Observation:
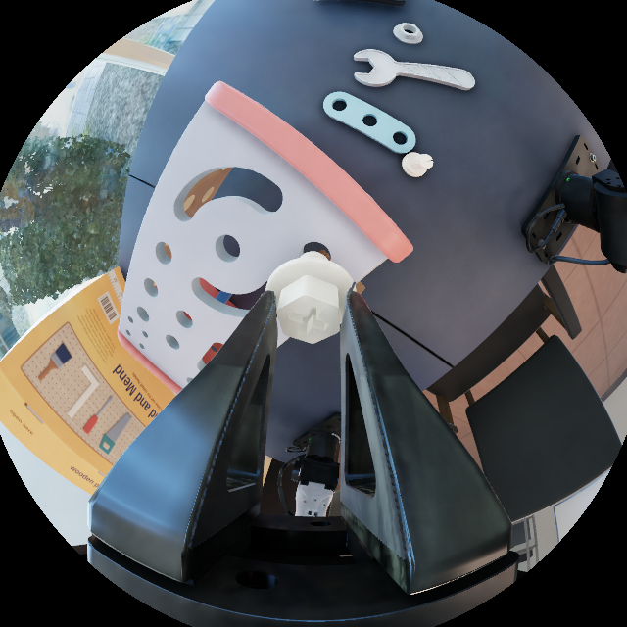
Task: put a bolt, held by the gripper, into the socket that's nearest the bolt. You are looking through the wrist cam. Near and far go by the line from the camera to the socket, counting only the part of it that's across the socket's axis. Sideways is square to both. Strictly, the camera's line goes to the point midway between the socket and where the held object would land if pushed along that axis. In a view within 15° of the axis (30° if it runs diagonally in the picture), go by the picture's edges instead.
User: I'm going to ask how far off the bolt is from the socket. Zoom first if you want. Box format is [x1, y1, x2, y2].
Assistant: [240, 220, 370, 350]
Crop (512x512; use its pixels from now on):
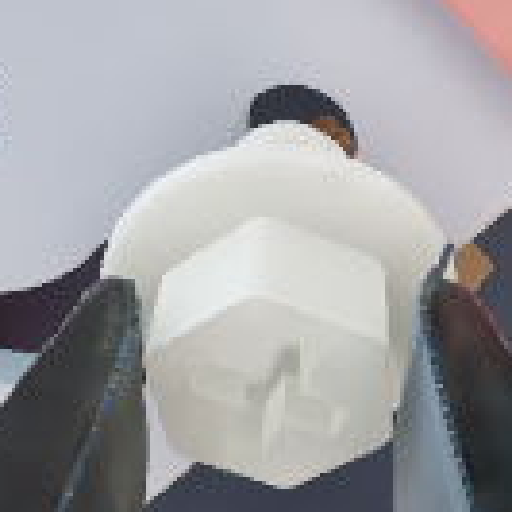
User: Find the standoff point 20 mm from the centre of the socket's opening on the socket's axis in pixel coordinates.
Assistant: (258, 208)
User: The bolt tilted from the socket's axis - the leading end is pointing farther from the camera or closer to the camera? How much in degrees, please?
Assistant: closer, 5°
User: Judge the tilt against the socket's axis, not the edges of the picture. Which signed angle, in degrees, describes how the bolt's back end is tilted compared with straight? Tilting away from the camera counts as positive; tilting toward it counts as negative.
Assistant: +5°
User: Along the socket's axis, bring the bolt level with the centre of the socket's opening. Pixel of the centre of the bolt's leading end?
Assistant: (295, 149)
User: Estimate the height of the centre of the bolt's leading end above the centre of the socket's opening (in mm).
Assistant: 6.3 mm
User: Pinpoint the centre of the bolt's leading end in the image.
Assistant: (285, 167)
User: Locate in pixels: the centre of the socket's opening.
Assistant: (294, 146)
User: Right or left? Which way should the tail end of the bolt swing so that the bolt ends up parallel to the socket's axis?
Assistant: left
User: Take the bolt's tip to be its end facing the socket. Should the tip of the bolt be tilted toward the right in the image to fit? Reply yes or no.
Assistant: yes
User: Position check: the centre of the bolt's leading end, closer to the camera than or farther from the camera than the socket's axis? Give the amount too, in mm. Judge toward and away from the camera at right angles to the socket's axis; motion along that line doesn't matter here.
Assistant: farther, 0.3 mm
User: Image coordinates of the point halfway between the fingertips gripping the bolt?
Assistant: (278, 325)
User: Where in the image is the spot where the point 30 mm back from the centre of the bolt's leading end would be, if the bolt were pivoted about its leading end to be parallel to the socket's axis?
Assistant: (219, 283)
